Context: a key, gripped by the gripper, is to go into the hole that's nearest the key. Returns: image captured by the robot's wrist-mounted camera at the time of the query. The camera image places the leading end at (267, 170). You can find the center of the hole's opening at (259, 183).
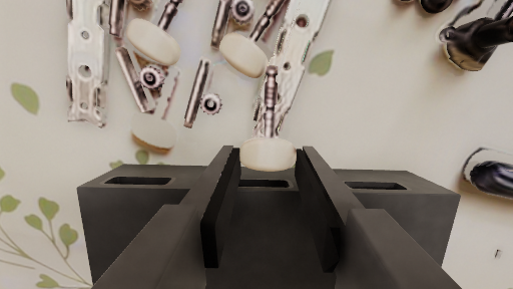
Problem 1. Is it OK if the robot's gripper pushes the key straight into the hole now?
Not yet. Tilt the key's back end 5.6° nearer to the camera, pivoting on its leading end. Twist it 3.3° anticlockwise, as seen from its back end. Shift the key 3.0 mm to the left. Then push it straight in.
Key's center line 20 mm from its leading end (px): (268, 122)
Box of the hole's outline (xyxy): [229, 178, 290, 187]
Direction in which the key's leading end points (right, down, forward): [-0.03, 0.99, 0.12]
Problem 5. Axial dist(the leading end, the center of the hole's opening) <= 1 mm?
No
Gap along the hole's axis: 6.1 mm
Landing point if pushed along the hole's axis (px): (266, 183)
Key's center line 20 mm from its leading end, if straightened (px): (269, 122)
